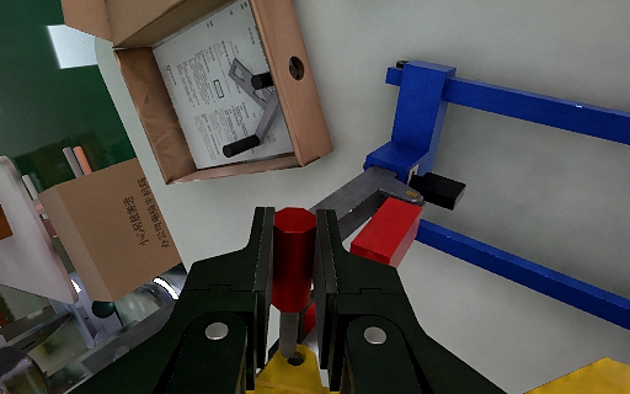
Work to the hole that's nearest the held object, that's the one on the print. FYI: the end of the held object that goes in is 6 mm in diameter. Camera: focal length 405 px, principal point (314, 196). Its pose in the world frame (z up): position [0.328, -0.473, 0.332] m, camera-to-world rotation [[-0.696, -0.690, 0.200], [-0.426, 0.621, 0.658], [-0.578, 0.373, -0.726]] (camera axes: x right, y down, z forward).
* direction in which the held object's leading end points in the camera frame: [-0.07, 0.85, 0.53]
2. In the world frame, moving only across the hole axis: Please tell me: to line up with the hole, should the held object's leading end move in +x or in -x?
+x
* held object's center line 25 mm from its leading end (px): (290, 300)
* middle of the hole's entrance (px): (295, 357)
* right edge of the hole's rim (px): (304, 358)
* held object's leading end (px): (287, 352)
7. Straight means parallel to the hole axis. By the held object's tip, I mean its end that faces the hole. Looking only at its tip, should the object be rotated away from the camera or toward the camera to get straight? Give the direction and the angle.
Toward the camera, 2.9°
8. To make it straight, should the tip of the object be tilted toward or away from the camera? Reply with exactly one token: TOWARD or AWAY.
TOWARD
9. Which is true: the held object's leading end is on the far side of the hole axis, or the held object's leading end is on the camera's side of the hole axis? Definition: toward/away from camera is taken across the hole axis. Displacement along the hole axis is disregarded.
camera's side
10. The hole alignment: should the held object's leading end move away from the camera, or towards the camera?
away
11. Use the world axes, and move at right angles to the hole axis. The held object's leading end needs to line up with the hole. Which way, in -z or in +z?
-z
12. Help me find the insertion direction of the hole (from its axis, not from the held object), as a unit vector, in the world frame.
[-0.45, 0.89, 0.02]
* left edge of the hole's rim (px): (286, 357)
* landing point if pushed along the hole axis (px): (285, 374)
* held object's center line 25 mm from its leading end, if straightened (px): (291, 297)
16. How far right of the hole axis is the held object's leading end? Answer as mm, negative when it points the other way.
-3.1
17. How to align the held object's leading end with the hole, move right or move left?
right
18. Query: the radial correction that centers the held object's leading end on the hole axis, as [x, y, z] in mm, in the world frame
[1.4, 0.9, -7.9]
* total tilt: 3.0°
